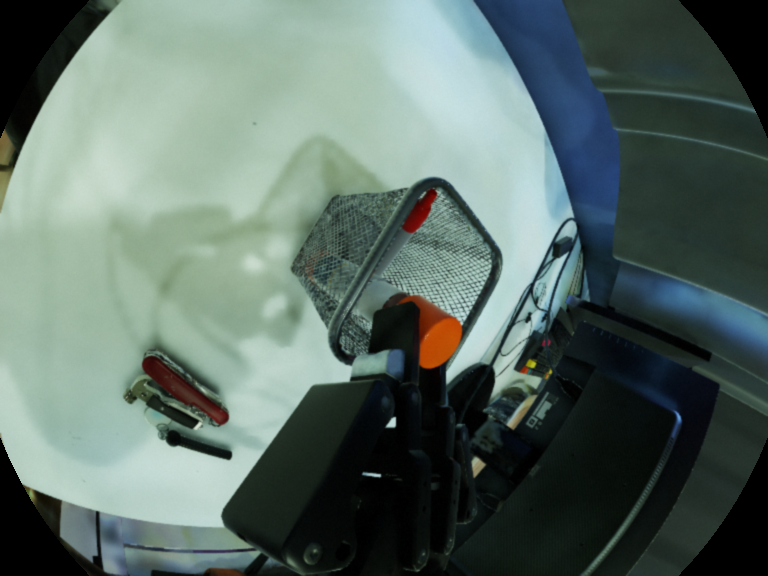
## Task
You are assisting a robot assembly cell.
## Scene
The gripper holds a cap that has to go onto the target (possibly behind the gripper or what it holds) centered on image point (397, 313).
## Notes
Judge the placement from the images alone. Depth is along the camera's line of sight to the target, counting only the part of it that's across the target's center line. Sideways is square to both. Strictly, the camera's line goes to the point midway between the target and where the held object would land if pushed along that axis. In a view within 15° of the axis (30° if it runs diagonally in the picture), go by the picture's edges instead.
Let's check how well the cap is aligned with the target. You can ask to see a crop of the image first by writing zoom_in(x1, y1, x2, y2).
zoom_in(340, 260, 450, 370)
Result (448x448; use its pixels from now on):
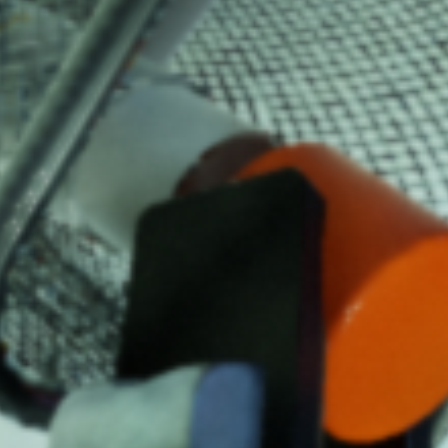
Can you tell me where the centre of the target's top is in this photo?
[235, 218]
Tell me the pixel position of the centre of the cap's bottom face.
[279, 241]
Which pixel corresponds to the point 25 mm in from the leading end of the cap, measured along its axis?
[413, 343]
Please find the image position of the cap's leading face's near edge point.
[212, 200]
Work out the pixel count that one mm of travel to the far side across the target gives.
5.4
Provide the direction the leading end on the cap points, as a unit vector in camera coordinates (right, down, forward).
[-0.53, -0.37, 0.77]
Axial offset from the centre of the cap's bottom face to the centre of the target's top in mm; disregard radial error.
7 mm
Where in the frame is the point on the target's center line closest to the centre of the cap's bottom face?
[270, 240]
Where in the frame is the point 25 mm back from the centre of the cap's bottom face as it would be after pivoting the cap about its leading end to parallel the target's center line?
[424, 330]
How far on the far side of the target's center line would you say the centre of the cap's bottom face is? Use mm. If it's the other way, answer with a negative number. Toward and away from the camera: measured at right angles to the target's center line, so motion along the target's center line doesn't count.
2
